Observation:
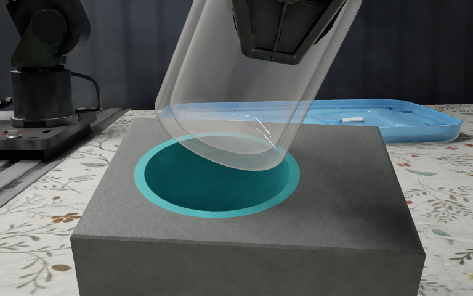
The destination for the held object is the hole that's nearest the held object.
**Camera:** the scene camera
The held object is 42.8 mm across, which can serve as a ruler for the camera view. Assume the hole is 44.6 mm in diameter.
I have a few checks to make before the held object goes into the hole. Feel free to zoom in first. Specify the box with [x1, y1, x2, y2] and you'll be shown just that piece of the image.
[70, 20, 320, 270]
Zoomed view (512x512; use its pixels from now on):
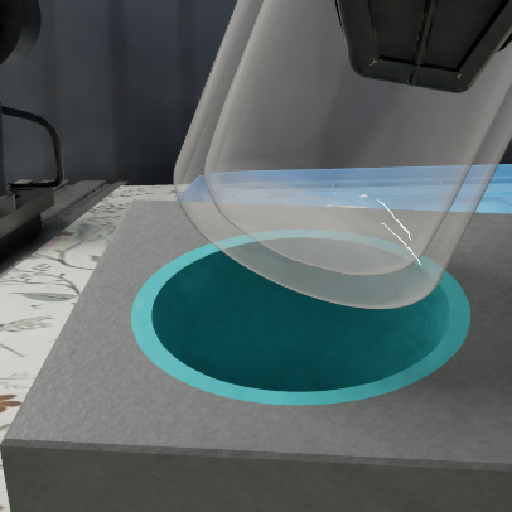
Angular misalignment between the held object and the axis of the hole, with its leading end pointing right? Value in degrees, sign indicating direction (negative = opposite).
-22
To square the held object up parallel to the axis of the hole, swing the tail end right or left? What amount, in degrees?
22 deg left
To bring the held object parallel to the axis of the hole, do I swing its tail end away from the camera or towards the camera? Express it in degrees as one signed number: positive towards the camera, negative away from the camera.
+5
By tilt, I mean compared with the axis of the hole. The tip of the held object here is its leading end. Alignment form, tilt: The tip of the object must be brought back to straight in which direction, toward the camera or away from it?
The tip must be brought back 5° away from the camera.
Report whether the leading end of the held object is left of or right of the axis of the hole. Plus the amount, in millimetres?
0 mm
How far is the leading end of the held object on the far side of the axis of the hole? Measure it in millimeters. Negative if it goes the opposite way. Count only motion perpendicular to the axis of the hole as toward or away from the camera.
+5
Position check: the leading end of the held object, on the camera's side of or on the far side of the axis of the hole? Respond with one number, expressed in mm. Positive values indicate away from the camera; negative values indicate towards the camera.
+5
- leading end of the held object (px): (300, 243)
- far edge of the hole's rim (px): (301, 237)
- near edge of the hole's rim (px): (302, 392)
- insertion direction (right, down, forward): [-0.01, 0.88, 0.48]
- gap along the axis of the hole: 8 mm
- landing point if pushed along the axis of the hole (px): (300, 290)
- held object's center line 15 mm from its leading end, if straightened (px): (299, 150)
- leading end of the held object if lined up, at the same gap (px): (301, 258)
